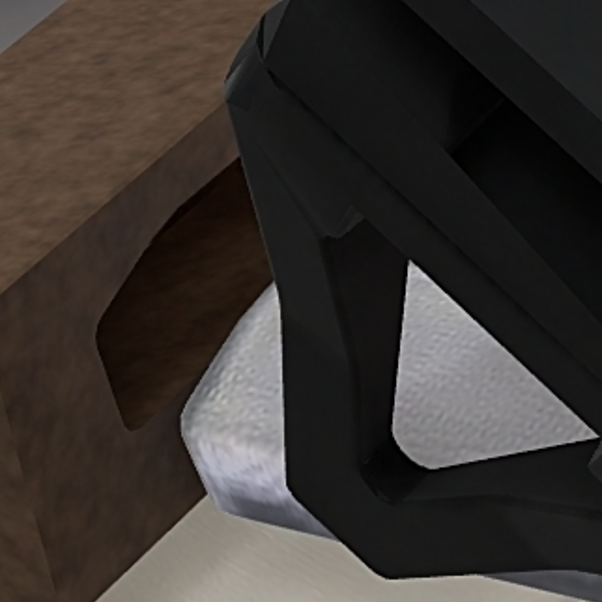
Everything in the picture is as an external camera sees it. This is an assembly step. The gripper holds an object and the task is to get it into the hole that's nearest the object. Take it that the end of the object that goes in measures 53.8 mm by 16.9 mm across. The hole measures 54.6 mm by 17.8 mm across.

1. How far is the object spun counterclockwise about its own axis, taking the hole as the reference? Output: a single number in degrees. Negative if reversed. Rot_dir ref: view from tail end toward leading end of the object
7
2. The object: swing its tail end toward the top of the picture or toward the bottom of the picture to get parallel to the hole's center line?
up
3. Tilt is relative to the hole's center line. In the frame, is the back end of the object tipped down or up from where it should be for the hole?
down
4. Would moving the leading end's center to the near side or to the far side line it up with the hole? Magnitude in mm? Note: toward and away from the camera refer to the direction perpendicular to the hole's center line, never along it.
8.0 mm to the near side
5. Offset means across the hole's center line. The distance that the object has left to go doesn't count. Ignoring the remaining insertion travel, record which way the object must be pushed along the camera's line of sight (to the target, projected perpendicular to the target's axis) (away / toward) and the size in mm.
Toward, 8.0 mm
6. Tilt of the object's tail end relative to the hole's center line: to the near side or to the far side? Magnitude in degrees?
3 degrees to the near side
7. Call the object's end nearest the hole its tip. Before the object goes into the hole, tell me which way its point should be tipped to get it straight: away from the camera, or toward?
Toward
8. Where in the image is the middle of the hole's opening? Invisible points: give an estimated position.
x=251, y=234
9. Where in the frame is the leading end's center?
x=324, y=303
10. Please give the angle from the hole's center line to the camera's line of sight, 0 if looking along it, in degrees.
55
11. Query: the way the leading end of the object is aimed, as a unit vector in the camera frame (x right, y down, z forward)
[-0.79, -0.18, 0.59]
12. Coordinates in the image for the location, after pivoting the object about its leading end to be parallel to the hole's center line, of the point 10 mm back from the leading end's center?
x=404, y=313
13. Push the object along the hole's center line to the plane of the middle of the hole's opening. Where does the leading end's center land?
x=287, y=298
